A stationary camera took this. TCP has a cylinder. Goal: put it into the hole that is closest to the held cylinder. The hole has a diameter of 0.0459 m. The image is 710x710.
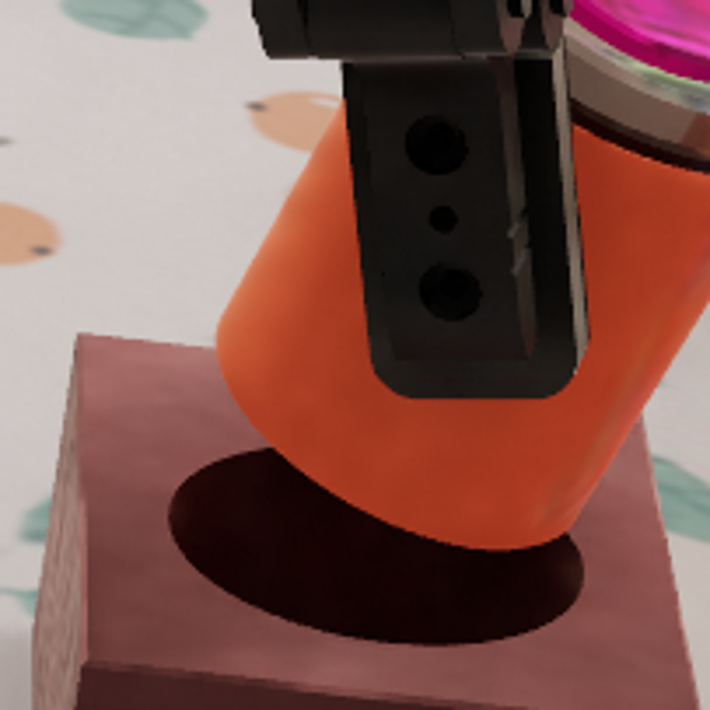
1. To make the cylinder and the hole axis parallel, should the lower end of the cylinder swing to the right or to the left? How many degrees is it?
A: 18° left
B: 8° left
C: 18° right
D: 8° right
C
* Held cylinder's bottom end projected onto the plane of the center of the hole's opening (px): (380, 497)
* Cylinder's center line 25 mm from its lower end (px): (498, 247)
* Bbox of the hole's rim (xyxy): [168, 444, 583, 645]
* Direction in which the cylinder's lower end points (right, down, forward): [-0.41, 0.74, 0.53]
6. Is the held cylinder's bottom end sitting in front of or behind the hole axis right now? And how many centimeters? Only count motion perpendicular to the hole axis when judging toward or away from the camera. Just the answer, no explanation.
1.1 cm behind
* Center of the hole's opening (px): (376, 542)
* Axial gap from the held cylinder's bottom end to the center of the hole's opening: 0.9 cm
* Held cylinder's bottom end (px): (393, 425)
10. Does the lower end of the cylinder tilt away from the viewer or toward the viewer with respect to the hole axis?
Away
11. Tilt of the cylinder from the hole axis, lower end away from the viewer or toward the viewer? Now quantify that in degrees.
2° away
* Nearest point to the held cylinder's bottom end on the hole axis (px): (389, 469)
